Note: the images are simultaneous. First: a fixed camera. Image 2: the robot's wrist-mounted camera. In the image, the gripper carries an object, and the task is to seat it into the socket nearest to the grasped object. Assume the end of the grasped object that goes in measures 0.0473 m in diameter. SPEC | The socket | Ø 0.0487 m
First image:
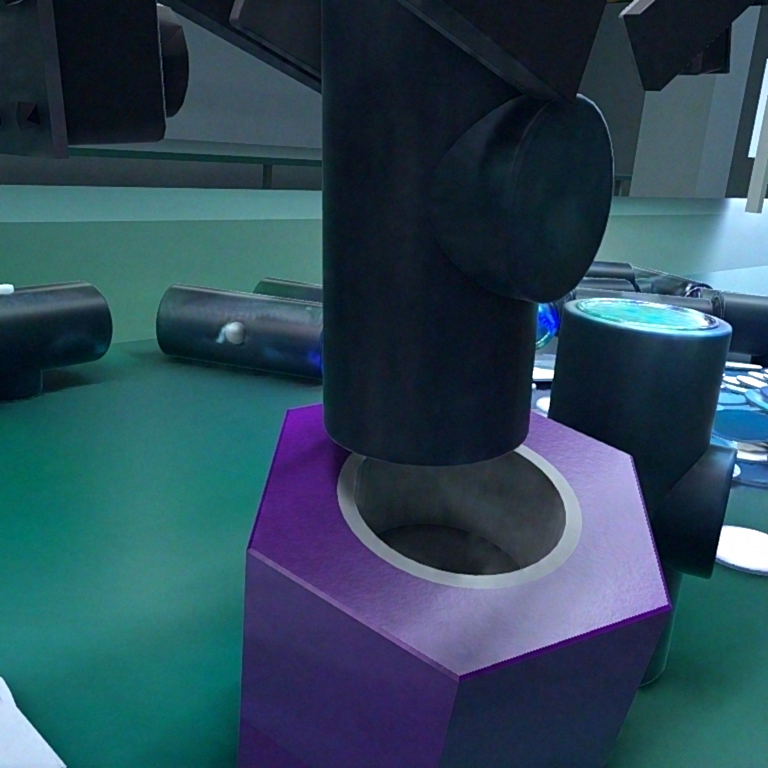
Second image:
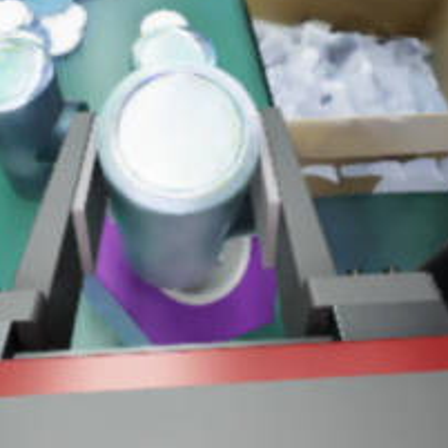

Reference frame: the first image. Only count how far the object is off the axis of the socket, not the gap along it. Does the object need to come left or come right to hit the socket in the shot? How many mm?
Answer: Right, 10.7 mm
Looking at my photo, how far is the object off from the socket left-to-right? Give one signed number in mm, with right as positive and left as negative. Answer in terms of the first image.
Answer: -10.7 mm
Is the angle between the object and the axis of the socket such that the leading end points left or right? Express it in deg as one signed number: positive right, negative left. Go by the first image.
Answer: 7
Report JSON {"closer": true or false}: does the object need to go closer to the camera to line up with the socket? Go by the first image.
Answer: {"closer": true}
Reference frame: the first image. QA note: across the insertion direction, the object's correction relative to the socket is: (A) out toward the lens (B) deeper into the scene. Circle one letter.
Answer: A
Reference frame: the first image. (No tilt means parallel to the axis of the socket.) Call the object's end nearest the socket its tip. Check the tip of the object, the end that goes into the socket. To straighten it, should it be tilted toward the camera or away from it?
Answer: Away from it
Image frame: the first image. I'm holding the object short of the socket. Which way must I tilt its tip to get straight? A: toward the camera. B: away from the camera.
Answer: B
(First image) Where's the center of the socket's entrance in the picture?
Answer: x=459, y=496
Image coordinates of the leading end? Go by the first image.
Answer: x=425, y=428
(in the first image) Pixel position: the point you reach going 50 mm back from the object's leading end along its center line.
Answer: x=433, y=210
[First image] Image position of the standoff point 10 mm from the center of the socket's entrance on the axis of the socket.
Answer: x=466, y=462
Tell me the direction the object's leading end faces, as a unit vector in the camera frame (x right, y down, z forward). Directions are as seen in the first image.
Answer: [-0.02, 0.94, 0.34]
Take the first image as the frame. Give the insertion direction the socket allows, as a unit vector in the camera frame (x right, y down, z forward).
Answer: [-0.11, 0.83, 0.55]
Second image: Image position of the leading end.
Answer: x=173, y=231
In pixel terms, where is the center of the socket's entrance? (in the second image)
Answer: x=196, y=236
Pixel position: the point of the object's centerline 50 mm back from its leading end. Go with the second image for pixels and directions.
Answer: x=175, y=195
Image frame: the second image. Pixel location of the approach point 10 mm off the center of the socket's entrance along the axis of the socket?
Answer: x=203, y=232
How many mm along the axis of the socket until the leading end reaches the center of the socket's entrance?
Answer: 10.2 mm
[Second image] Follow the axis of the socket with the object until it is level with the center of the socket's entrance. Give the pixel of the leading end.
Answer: x=168, y=235
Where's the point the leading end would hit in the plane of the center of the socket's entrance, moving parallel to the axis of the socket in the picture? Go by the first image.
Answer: x=419, y=462
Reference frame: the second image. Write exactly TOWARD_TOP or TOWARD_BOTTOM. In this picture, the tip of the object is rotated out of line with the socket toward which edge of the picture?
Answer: TOWARD_BOTTOM
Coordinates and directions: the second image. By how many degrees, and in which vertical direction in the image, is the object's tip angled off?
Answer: 4° down
